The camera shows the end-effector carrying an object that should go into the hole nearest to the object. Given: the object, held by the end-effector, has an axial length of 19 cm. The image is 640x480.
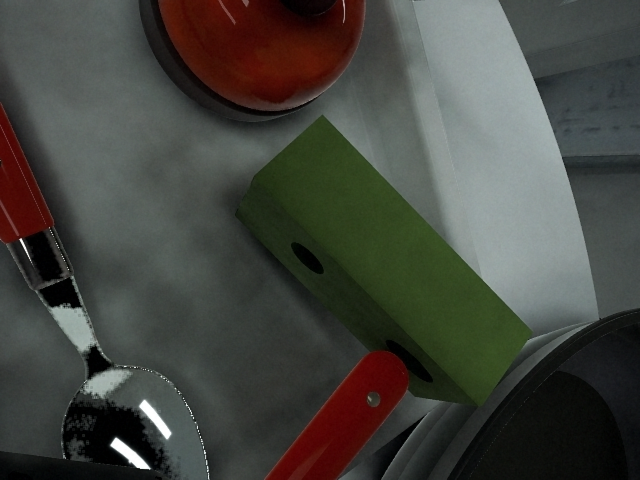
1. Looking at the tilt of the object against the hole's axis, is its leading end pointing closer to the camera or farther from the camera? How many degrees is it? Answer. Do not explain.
1 deg farther
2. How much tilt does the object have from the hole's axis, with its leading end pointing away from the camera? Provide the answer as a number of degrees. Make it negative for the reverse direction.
+1
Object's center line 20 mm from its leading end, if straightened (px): x=359, y=406
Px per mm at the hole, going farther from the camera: 0.9
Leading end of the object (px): x=398, y=358
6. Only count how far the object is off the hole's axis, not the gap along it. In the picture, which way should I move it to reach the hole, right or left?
right
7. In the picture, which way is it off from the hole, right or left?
left
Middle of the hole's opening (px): x=408, y=361
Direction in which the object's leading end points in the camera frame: [0.66, -0.66, 0.36]
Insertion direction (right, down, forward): [0.65, -0.67, 0.35]
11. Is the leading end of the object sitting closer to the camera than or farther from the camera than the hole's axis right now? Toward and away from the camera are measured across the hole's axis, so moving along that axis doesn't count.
Farther
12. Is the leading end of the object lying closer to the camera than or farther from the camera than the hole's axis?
Farther
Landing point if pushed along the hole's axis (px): x=398, y=357
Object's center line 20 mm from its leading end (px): x=359, y=406
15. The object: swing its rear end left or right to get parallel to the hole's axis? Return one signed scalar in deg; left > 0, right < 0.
0
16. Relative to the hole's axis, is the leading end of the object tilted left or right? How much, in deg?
0 deg
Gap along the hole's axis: 0 mm
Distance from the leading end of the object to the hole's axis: 5 mm
